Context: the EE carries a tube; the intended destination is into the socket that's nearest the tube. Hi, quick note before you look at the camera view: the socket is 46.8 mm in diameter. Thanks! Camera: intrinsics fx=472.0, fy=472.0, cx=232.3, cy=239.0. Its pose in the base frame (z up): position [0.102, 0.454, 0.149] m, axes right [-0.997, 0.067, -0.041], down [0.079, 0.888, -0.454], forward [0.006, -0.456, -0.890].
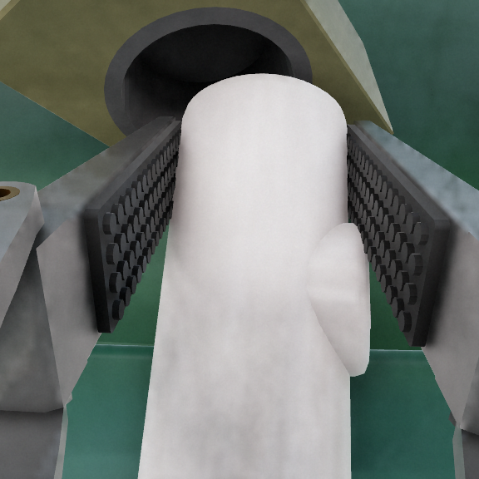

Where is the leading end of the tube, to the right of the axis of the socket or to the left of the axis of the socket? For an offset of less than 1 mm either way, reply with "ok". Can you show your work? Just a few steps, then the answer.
Leading end at (263, 121), socket at (210, 99)
Gap along the axis ≈ 4.4 mm
Pushed straight in, it lands at (261, 109)
Its miss has a component of 49.3 px to the right
Scale that way ≈ 3.61 px/mm
Offset = 49.3 / 3.61 = 13.7 mm
Answer: right
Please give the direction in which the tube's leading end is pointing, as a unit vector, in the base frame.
[-0.14, -0.98, 0.13]
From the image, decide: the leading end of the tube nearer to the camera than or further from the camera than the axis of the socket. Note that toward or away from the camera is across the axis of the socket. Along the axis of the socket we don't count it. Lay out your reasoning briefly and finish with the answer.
Leading end at (263, 121), socket at (210, 99)
Gap along the axis ≈ 4.4 mm
Pushed straight in, it lands at (261, 109)
Its miss has a component of 18.9 px further from the camera
Scale that way ≈ 2.54 px/mm
Offset = 18.9 / 2.54 = 7.4 mm
Answer: further
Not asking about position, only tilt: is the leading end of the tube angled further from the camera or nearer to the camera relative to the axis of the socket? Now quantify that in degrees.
7° nearer
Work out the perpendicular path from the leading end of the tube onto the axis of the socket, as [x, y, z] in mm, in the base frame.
[14.1, 0.6, 6.4]
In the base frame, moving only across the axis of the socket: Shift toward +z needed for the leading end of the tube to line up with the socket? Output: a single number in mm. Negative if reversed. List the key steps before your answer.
Move to the right ≈ -13.7 mm, along [-1.00, -0.04, 0.07]
Move further from the camera ≈ -7.4 mm, along [-0.07, 0.00, -1.00]
z: -13.7 × 0.07 + -7.4 × -1.0 = 6.4 mm
Answer: 6.4
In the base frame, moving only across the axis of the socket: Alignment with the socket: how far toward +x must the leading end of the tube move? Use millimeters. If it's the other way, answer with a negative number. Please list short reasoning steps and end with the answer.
Move to the right ≈ -13.7 mm, along [-1.00, -0.04, 0.07]
Move further from the camera ≈ -7.4 mm, along [-0.07, 0.00, -1.00]
x: -13.7 × -1.0 + -7.4 × -0.07 = 14.2 mm
Answer: 14.2
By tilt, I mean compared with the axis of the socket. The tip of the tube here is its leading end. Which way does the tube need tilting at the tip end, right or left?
Left
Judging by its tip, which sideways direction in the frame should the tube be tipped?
Left
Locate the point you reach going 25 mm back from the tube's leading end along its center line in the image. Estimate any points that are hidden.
(259, 203)
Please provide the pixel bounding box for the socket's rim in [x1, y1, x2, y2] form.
[121, 24, 295, 153]
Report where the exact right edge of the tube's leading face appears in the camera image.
(343, 121)
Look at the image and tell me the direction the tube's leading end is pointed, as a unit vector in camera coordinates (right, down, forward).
[0.07, -0.94, 0.33]
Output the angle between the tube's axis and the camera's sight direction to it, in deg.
56
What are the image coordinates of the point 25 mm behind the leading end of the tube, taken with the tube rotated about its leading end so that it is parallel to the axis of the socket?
(277, 196)
